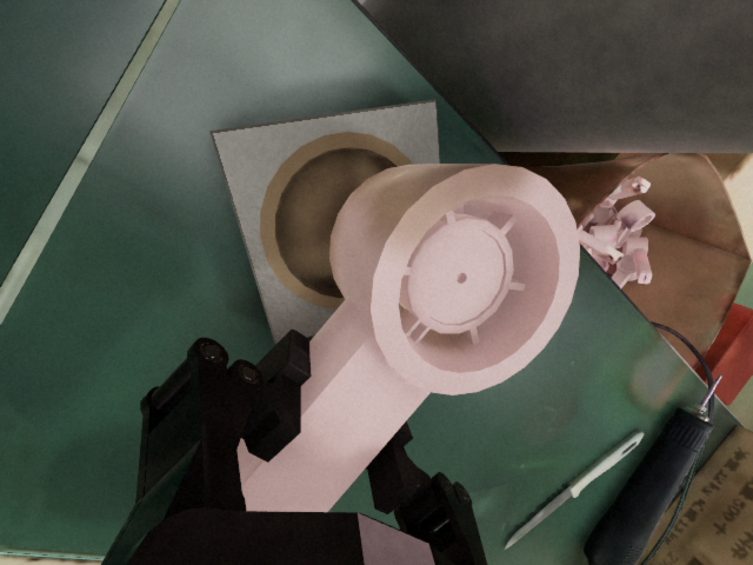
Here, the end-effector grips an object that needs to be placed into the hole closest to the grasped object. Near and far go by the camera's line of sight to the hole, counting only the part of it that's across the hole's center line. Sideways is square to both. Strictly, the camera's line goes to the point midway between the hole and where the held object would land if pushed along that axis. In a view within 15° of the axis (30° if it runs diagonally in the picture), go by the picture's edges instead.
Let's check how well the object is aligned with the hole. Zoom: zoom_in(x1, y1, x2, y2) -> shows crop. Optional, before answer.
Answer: zoom_in(110, 40, 530, 460)
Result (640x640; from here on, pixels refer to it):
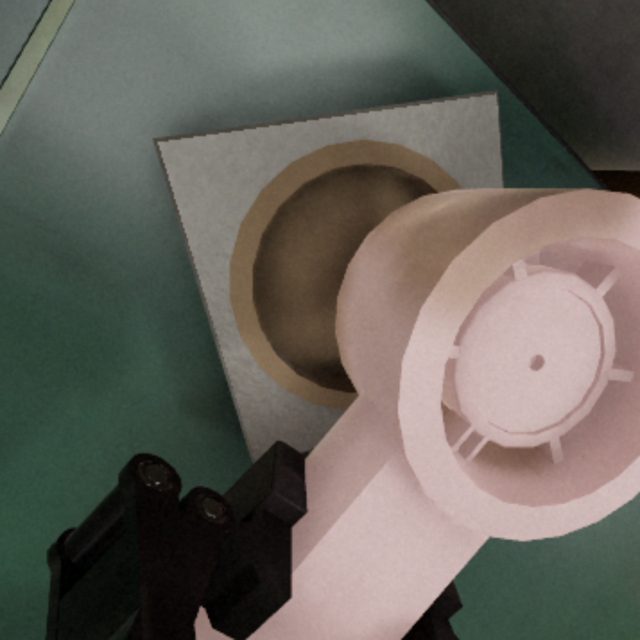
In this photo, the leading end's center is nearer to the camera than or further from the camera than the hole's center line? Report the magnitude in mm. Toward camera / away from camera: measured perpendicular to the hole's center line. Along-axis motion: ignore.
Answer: 12 mm further
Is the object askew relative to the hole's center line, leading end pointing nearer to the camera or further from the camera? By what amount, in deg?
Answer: 3° further
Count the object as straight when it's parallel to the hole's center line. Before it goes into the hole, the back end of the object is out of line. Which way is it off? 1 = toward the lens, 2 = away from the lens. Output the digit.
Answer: 1
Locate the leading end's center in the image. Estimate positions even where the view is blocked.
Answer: [455, 318]
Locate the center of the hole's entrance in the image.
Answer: [370, 286]
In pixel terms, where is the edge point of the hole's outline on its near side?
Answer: [265, 226]
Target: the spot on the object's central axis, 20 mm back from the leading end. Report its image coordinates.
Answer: [493, 339]
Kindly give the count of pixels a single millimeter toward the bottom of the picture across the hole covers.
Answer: 3.5
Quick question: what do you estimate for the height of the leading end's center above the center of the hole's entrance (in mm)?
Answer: 30
